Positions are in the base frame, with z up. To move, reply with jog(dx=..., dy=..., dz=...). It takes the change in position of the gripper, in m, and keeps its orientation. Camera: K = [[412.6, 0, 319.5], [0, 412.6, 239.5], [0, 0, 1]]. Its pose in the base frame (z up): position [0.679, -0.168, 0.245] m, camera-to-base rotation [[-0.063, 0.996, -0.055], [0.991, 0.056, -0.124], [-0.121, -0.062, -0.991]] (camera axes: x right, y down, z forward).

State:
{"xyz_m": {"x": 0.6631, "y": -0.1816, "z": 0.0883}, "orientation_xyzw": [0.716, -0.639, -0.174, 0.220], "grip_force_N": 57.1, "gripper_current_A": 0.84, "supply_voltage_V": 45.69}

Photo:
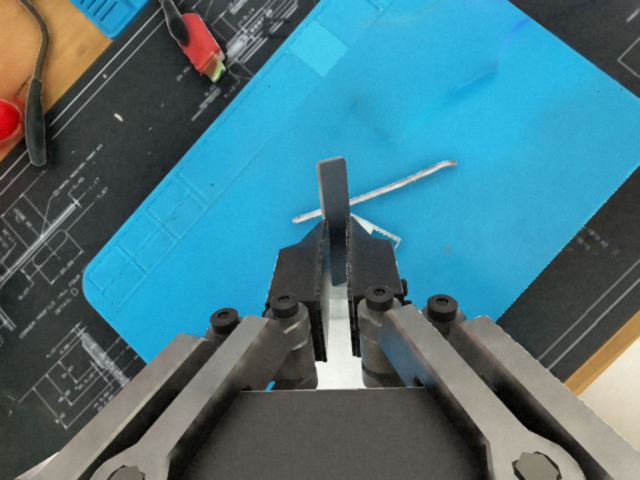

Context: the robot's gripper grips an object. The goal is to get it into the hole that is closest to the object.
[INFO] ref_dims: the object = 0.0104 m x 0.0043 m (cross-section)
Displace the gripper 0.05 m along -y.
jog(dx=0.0000, dy=-0.0500, dz=0.0000)

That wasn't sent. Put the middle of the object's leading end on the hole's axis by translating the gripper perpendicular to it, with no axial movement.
jog(dx=0.0025, dy=-0.0020, dz=0.0044)
